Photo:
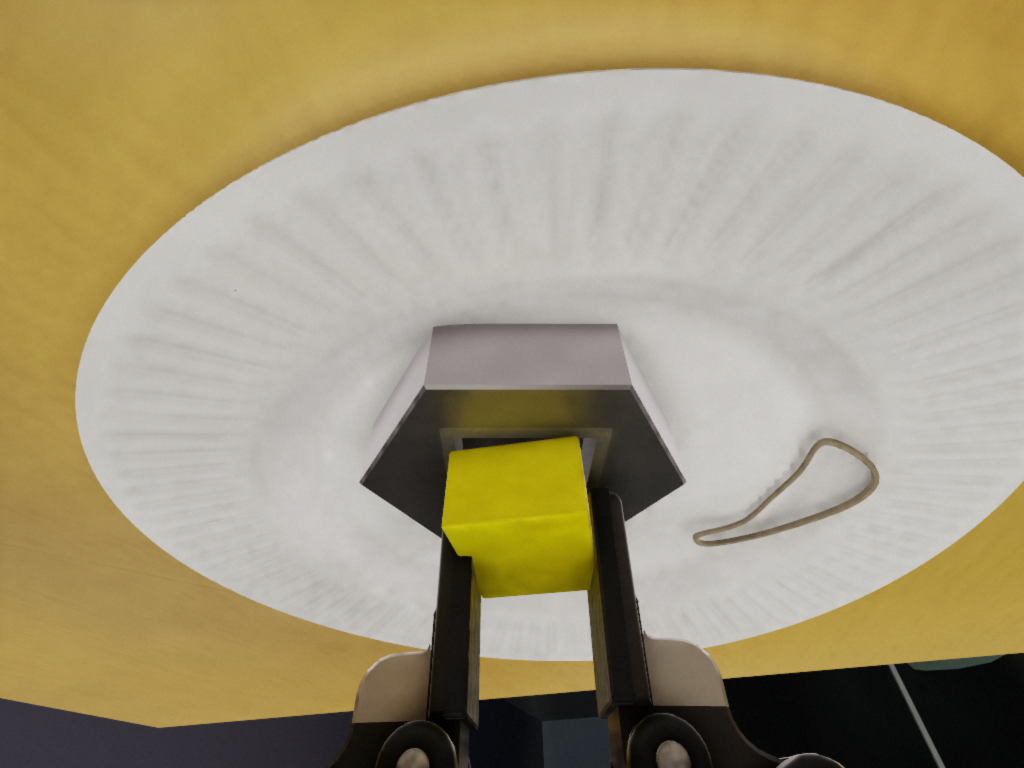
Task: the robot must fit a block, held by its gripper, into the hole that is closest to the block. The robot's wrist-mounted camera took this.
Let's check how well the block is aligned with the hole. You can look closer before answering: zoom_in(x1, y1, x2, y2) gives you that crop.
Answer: zoom_in(400, 350, 670, 620)
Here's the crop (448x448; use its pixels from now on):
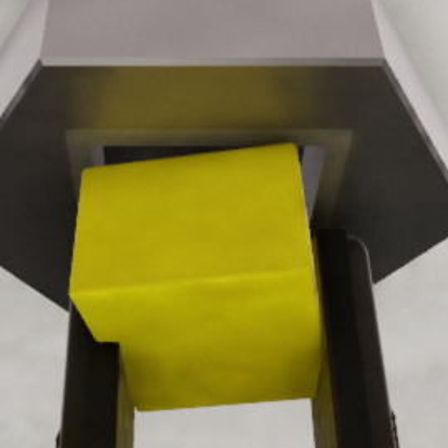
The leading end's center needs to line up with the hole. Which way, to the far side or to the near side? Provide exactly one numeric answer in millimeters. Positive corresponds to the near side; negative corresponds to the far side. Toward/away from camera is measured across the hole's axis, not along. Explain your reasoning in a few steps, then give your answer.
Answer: Leading end at [209, 227], hole at [204, 223]
Gap along the axis ≈ 1.9 mm
Pushed straight in, it lands at [208, 214]
Its miss has a component of 8.6 px to the near side
Scale that way ≈ 3.98 px/mm
Offset = 8.6 / 3.98 = 2.2 mm
Answer: -2.2
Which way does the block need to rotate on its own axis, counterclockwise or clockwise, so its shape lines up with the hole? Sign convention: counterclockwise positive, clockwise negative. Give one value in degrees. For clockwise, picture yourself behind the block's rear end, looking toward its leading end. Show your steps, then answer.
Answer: Across its leading end, its midline runs from [114, 237] to [307, 216]
Matched to the hole, that would run from [111, 226] to [307, 227]
So it's rolled about 11° counterclockwise
Answer: -11
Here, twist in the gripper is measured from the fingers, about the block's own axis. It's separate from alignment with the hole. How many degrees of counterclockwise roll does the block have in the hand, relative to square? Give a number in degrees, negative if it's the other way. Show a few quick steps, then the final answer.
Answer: Across its leading end, its midline runs from [114, 237] to [307, 216]
Square in the fingers, that would run from [111, 229] to [307, 225]
So it's rolled about 9° counterclockwise
Answer: 9
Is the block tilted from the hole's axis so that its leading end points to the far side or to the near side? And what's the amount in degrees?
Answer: Far side, 2 degrees
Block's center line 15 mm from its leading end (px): [212, 333]
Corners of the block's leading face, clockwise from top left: [81, 165], [295, 139], [316, 278], [141, 296]
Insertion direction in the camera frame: [-0.01, -0.72, 0.69]
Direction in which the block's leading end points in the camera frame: [0.00, -0.70, 0.71]
